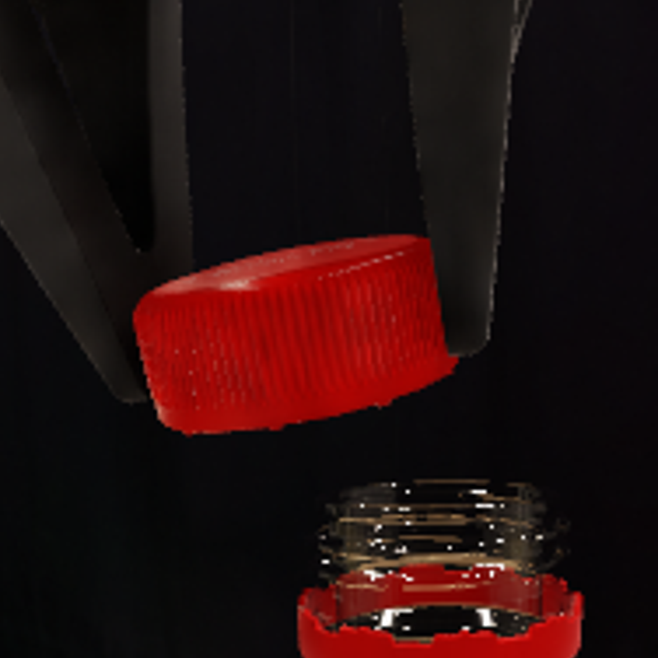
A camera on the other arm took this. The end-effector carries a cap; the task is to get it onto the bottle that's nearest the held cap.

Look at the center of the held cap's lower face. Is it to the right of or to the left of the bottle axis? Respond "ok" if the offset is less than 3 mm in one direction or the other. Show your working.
Bottom at (307, 380), bottle at (437, 490)
Gap along the axis ≈ 11.8 mm
Pushed straight on, it lands at (314, 496)
Its miss has a component of 123.7 px to the left
Scale that way ≈ 9.9 px/mm
Offset = 123.7 / 9.9 = 12.5 mm
Final answer: left

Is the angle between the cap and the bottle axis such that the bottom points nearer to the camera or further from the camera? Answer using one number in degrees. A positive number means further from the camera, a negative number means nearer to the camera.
+18

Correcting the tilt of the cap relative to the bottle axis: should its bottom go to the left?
yes
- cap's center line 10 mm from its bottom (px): (288, 284)
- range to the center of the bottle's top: 7.4 cm
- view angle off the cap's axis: 76 degrees
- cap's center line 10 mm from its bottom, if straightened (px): (303, 283)
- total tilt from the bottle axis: 19 degrees
